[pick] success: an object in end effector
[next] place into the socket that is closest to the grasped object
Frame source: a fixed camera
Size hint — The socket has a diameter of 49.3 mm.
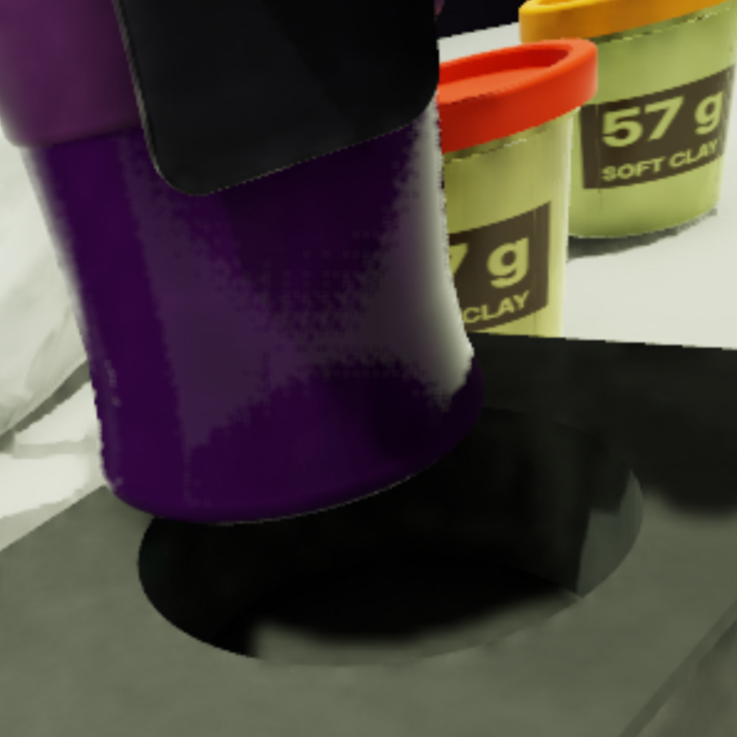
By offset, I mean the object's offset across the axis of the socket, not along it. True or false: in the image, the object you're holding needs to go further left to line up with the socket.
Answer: False

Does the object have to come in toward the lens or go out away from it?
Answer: in

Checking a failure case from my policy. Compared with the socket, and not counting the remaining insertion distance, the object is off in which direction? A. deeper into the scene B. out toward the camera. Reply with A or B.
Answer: A
